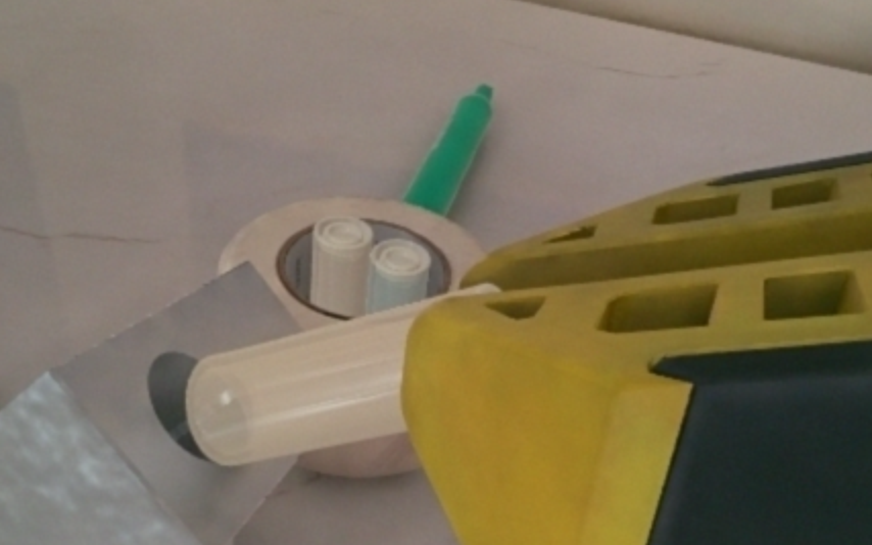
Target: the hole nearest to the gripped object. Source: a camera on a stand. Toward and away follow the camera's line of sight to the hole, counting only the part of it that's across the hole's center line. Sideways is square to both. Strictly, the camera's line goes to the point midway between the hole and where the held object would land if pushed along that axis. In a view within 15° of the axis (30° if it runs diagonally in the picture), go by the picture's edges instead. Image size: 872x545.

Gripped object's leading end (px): (224, 411)
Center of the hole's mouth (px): (199, 407)
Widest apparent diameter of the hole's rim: 129 px
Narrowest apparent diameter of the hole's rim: 77 px
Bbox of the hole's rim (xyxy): [147, 352, 248, 463]
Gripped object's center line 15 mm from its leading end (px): (316, 389)
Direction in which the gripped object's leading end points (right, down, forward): [-0.88, 0.20, 0.43]
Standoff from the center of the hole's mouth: 2.8 mm
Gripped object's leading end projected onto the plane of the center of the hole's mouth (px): (210, 421)
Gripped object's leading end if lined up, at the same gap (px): (213, 396)
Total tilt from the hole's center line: 19°
